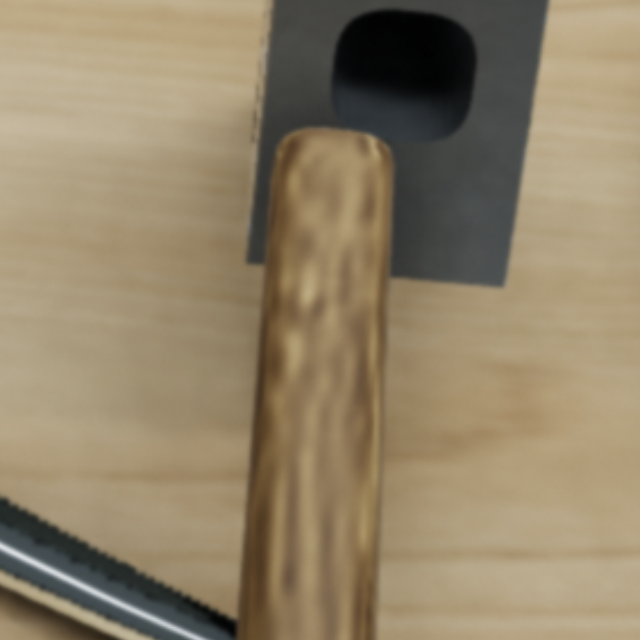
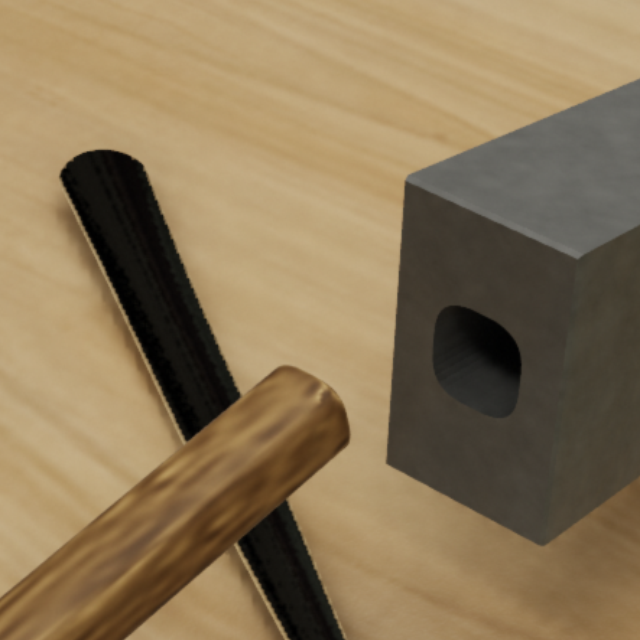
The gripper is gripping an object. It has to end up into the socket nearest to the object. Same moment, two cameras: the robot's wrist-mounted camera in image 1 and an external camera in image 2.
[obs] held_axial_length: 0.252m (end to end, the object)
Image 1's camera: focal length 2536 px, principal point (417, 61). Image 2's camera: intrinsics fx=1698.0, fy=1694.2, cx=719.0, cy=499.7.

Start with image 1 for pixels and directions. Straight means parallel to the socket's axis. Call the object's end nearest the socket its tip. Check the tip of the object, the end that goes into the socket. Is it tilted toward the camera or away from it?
Toward the camera
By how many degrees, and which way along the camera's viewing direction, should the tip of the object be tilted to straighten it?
16° away from the camera
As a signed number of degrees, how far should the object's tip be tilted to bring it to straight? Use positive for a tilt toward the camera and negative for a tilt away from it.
-16°
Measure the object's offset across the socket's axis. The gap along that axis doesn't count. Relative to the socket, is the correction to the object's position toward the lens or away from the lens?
Away from the lens
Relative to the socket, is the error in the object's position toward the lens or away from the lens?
Toward the lens
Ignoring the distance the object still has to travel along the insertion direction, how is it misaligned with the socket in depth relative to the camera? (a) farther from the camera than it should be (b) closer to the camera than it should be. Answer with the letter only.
b
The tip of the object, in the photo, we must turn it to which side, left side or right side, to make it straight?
left
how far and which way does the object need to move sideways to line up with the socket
5 mm right
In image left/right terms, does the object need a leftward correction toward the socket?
No
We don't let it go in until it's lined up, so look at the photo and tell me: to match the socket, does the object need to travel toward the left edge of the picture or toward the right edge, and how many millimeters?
Toward the right edge, 5 mm
